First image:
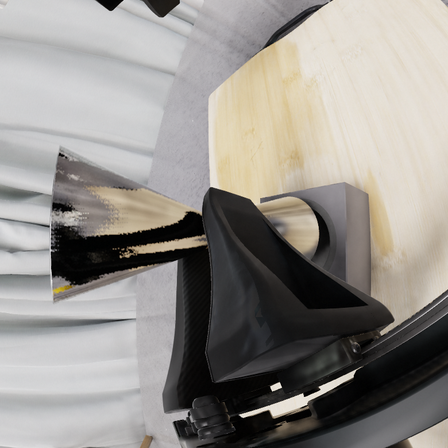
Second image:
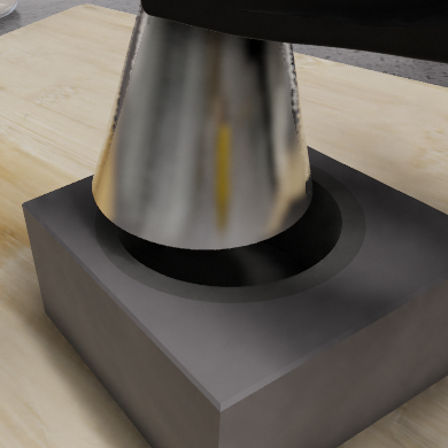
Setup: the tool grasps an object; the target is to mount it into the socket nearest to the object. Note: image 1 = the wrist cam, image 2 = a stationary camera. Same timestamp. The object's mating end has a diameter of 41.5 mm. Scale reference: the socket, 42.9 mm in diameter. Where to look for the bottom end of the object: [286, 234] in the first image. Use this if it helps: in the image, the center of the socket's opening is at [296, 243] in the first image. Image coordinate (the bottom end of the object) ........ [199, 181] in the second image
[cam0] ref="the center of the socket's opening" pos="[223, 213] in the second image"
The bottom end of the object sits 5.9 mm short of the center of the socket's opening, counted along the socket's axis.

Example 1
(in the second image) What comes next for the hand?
Swing the object's tail end 3° to the left, pivoting on its leading end. Move the object 5 mm to the right and 2 mm nearer to the camera. Then slide it straight in.
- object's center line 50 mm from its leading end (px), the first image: [212, 232]
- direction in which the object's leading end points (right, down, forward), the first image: [0.63, 0.06, 0.77]
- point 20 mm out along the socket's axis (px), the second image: [227, 119]
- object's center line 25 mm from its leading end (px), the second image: [207, 55]
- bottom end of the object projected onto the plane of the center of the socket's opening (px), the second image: [198, 207]
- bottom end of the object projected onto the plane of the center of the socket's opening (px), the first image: [293, 234]

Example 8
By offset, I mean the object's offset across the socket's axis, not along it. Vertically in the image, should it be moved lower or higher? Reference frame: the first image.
Lower
